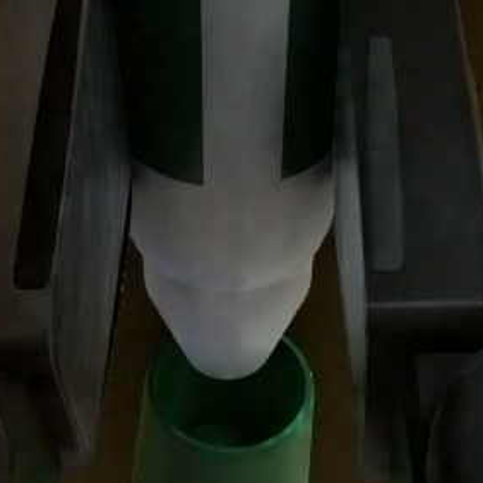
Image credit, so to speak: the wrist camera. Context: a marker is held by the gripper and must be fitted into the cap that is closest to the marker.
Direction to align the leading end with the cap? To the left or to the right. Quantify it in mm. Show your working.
Leading end at (227, 343), cap at (230, 381)
Gap along the axis ≈ 5.4 mm
Pushed straight in, it lands at (224, 379)
Its miss has a component of 6.2 px to the left
Scale that way ≈ 10.46 px/mm
Offset = 6.2 / 10.46 = 0.6 mm
Final answer: 0.6 mm right

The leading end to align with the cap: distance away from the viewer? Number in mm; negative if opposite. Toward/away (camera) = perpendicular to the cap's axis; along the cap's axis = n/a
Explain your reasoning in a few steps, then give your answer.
Leading end at (227, 343), cap at (230, 381)
Gap along the axis ≈ 5.4 mm
Pushed straight in, it lands at (224, 379)
Its miss has a component of 1.0 px away from the viewer
Scale that way ≈ 8.6 px/mm
Offset = 1.0 / 8.6 = 0.1 mm
Final answer: -0.1

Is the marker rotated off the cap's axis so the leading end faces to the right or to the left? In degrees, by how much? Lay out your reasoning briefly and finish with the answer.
Leading end at (227, 343)
30 mm back along its center line: (229, 89)
If it were straight, that would be at (252, 89)
The difference has a component of 22.8 px to the left
At about 13.42 px/mm, that's 22.8 / 13.42 = 1.7 mm
Its tail end leans asin(1.7 / 30) = 3° that way, so its leading end points to the right
Final answer: 3 deg right
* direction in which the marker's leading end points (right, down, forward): [-0.04, 0.76, 0.65]
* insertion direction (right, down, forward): [-0.09, 0.75, 0.65]
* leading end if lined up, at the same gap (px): (234, 345)
